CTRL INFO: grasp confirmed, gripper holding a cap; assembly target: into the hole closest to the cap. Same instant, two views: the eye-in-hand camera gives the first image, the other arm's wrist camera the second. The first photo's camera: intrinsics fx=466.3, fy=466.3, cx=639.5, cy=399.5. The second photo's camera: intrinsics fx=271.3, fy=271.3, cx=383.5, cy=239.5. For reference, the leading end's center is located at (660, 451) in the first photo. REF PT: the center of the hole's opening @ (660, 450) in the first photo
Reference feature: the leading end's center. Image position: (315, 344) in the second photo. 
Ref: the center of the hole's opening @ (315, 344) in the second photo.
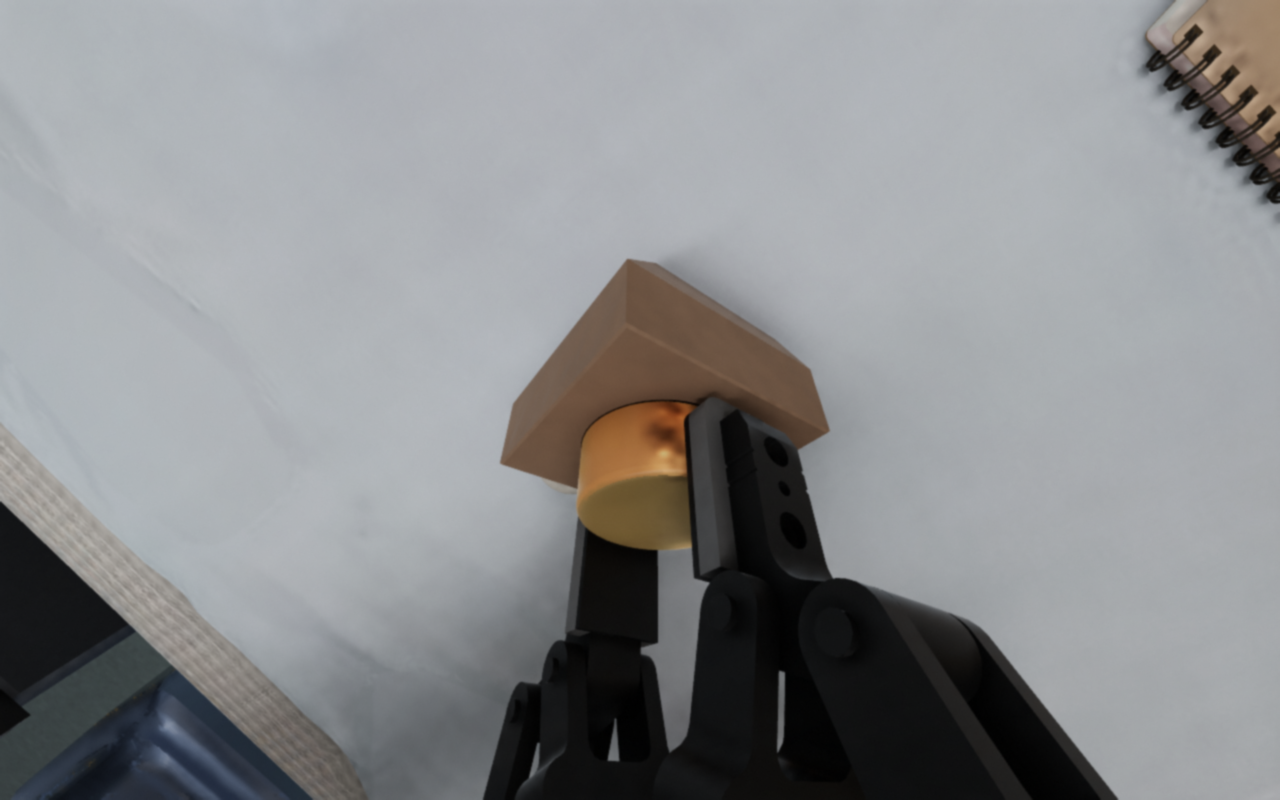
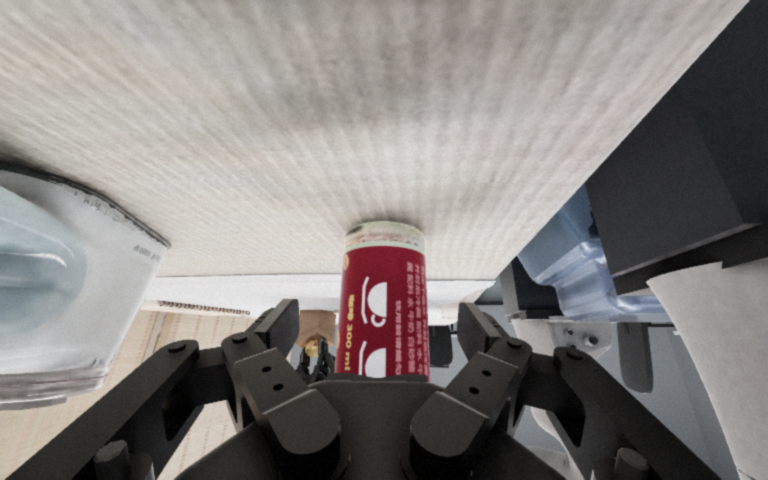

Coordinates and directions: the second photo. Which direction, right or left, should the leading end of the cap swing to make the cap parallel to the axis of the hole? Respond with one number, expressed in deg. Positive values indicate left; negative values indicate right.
-1
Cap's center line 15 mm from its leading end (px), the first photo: (661, 503)
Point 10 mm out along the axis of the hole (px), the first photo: (662, 484)
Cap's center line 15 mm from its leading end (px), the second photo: (314, 350)
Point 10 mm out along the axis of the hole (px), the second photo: (314, 348)
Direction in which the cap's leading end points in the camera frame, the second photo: [-0.16, -0.59, 0.79]
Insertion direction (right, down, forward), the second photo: [-0.15, -0.58, 0.80]
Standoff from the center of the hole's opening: 0 mm
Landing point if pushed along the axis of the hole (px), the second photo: (315, 344)
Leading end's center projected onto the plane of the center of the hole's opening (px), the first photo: (660, 449)
